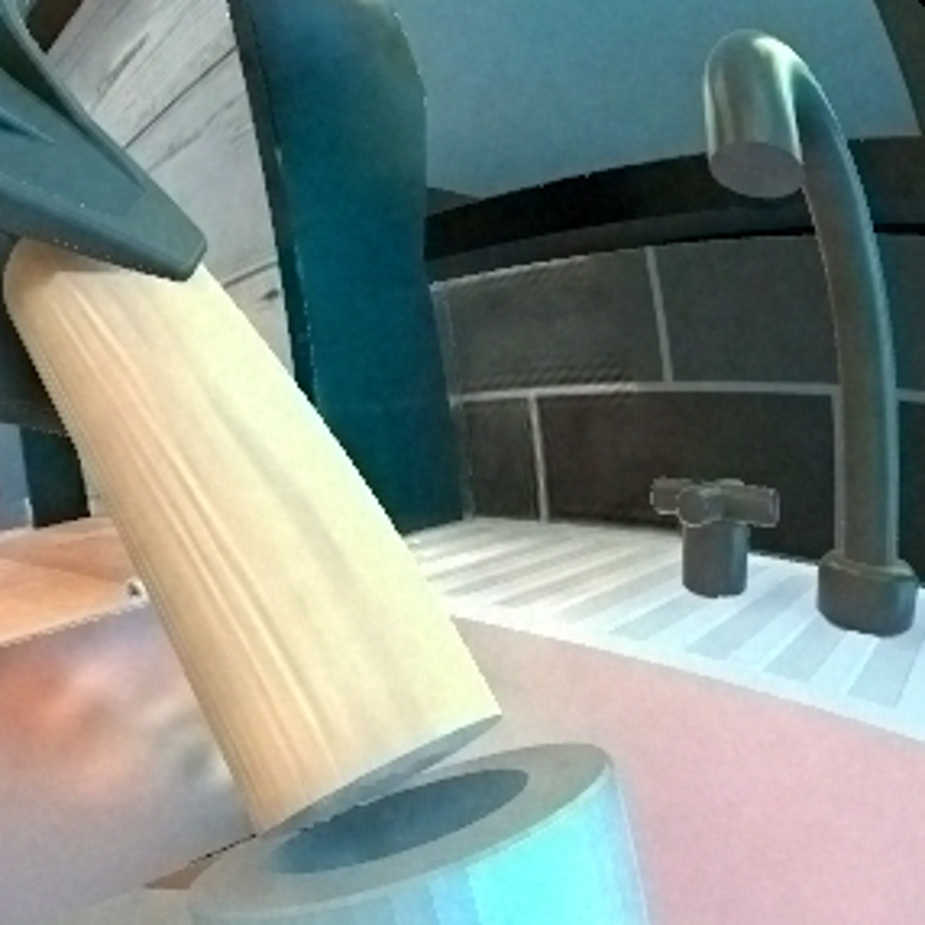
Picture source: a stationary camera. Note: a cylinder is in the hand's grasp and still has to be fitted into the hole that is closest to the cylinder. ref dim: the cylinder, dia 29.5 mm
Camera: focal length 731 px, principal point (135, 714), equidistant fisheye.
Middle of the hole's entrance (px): (395, 818)
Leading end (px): (383, 781)
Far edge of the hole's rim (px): (388, 795)
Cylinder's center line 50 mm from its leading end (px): (195, 436)
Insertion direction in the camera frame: [0.33, 0.94, -0.05]
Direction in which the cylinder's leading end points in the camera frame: [0.38, 0.87, -0.31]
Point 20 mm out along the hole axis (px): (335, 642)
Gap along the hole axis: 4.2 mm
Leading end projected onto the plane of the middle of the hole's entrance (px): (395, 817)
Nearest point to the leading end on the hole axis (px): (384, 781)

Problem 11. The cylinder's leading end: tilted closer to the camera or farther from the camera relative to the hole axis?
Closer

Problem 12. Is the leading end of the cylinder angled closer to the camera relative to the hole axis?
Yes

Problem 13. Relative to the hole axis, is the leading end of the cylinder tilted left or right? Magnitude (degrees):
Right, 8°

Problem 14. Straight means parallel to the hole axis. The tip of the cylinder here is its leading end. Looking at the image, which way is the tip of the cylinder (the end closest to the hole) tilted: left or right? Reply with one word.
right
